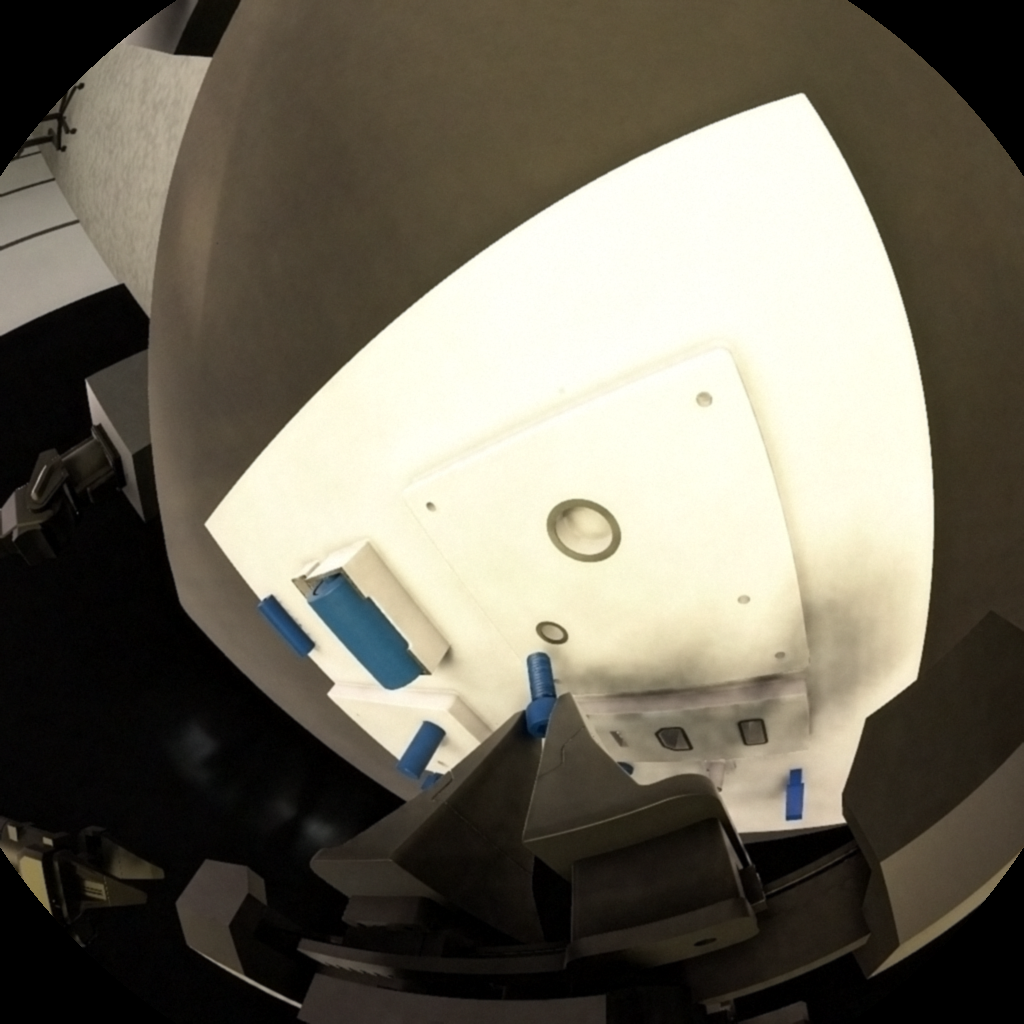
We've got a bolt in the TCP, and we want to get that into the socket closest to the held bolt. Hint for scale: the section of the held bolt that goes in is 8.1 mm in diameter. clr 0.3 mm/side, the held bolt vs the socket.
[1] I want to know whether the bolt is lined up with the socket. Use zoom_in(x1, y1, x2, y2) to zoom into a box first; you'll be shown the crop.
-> zoom_in(460, 600, 630, 770)
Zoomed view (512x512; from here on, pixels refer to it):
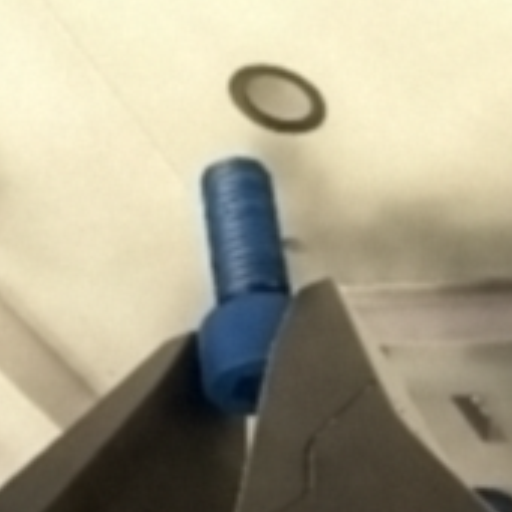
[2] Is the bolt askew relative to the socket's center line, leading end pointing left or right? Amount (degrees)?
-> Left, 25.1 degrees
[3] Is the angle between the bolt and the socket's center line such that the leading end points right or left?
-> Left
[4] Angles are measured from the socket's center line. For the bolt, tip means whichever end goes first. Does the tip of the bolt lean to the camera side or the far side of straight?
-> It leans to the far side, by 10.0°.
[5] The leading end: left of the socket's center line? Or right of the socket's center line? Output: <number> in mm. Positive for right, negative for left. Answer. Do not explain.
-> -0.7
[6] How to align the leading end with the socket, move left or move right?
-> Right
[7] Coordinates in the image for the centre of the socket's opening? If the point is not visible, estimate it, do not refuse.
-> [276, 100]
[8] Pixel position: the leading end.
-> [235, 178]
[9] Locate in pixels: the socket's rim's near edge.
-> [286, 79]
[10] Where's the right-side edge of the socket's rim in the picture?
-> [310, 114]
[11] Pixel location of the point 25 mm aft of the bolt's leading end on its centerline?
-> [263, 361]
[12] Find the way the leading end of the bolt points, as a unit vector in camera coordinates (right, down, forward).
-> [-0.07, -0.51, 0.86]
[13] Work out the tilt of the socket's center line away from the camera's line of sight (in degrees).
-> 52.7 degrees
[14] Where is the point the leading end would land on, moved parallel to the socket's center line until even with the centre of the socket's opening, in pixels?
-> [272, 96]
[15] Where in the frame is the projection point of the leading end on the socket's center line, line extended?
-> [240, 182]
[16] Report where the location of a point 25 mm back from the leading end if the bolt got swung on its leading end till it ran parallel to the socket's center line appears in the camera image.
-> [152, 355]
